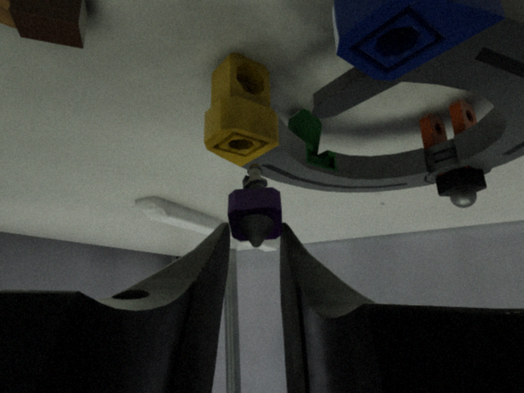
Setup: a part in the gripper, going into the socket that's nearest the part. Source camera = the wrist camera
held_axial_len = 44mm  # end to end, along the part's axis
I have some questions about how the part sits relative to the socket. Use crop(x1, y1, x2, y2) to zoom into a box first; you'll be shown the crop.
crop(190, 100, 330, 240)
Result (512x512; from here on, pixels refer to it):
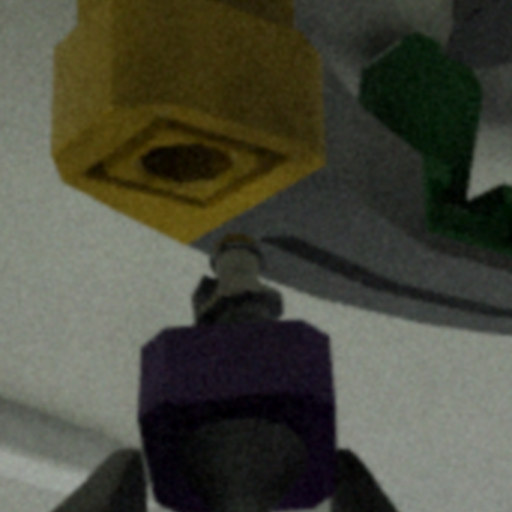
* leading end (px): (236, 247)
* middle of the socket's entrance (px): (186, 167)
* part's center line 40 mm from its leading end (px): (242, 503)
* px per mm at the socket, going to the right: 7.6
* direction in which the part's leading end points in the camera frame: [-0.03, -0.74, 0.67]
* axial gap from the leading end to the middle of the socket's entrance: 12 mm
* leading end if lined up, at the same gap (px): (187, 249)
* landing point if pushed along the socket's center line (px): (235, 165)
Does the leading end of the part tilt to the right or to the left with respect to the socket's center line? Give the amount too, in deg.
0°
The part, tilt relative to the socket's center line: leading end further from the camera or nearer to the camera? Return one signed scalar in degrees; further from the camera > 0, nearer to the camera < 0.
25
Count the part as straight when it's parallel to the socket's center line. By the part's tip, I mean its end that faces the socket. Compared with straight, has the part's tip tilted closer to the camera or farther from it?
Farther from the camera.
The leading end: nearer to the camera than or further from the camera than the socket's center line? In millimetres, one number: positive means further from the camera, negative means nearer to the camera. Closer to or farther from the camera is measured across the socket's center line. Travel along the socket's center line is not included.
-1
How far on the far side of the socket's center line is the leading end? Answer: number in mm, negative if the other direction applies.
-1
